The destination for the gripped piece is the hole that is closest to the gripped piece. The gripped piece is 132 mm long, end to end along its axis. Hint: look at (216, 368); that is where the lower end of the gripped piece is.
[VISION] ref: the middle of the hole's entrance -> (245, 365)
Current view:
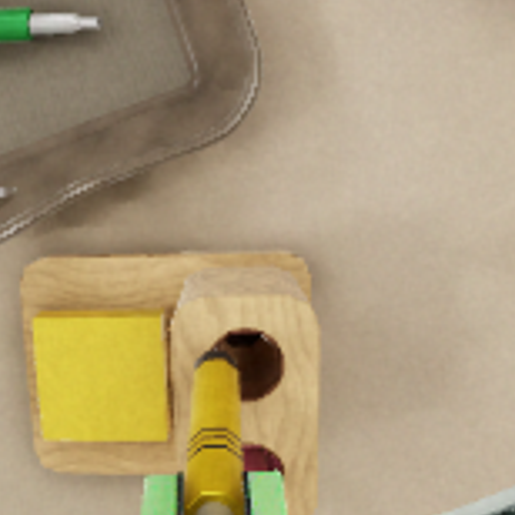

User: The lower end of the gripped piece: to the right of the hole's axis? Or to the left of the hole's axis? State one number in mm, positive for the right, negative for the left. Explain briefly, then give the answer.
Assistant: Leading end at (216, 368), hole at (245, 365)
Gap along the axis ≈ 2.9 mm
Pushed straight in, it lands at (216, 365)
Its miss has a component of 29.4 px to the left
Scale that way ≈ 3.23 px/mm
Offset = 29.4 / 3.23 = 9.1 mm
=> -9.1
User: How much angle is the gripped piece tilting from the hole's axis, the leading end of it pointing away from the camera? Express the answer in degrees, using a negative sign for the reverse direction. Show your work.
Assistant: If it were straight, the gripped piece would be seen about 16° from end-on
It's seen about 25° from end-on
Its rear end leans 25 - 16 = 9° further from the camera, so its leading end points nearer to the camera
=> -9
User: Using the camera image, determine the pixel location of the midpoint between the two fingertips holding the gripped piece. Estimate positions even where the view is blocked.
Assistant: (215, 508)
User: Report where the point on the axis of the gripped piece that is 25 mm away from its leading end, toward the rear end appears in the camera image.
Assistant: (215, 407)
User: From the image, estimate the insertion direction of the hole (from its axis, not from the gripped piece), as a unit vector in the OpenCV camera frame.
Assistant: [-0.01, -0.12, 0.99]
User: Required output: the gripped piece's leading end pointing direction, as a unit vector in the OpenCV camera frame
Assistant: [-0.01, -0.27, 0.96]
